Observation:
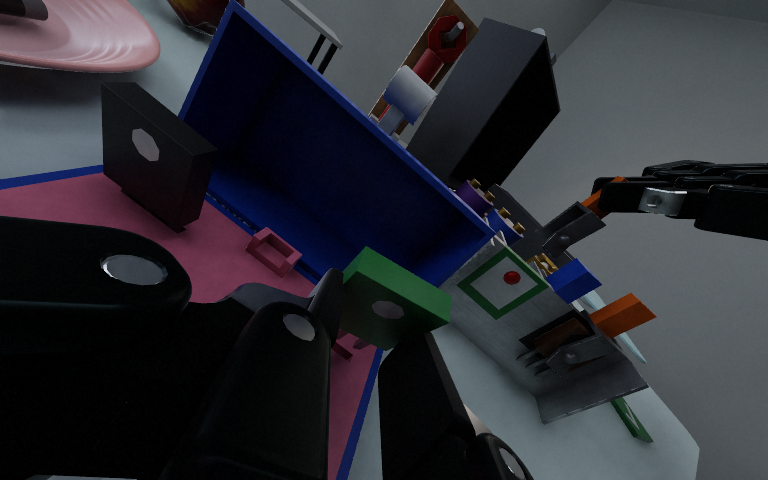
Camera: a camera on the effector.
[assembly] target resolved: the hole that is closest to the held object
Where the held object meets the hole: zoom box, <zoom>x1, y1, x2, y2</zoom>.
<zoom>250, 210, 460, 420</zoom>
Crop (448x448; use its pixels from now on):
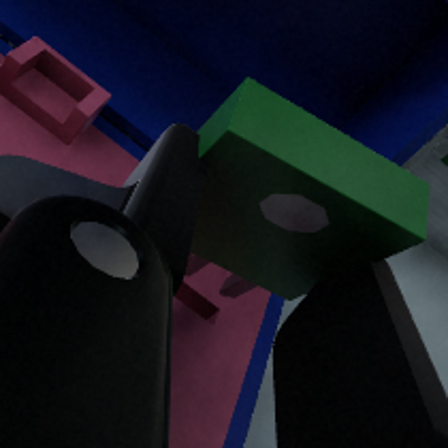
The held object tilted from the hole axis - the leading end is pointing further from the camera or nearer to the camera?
further
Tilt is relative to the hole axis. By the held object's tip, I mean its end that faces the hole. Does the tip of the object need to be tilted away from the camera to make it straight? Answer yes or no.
no
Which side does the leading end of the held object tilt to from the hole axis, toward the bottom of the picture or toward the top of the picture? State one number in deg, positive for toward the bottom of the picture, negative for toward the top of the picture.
-3
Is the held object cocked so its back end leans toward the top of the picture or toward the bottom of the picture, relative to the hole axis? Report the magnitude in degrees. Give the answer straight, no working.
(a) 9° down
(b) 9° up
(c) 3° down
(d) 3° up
c
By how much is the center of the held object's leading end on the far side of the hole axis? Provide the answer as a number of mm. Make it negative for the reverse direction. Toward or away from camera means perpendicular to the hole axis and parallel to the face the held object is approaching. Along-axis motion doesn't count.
1
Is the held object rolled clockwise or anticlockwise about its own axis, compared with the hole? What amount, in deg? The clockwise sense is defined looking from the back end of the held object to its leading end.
anticlockwise, 11°
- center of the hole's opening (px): [167, 280]
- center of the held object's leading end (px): [178, 271]
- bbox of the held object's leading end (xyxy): [125, 243, 227, 299]
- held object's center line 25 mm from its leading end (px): [236, 230]
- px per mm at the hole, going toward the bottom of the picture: 5.2
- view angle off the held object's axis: 26°
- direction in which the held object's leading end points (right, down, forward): [-0.51, 0.52, 0.69]
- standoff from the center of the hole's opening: 3 mm
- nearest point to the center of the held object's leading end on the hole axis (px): [176, 273]
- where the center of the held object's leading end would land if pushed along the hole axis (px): [169, 279]
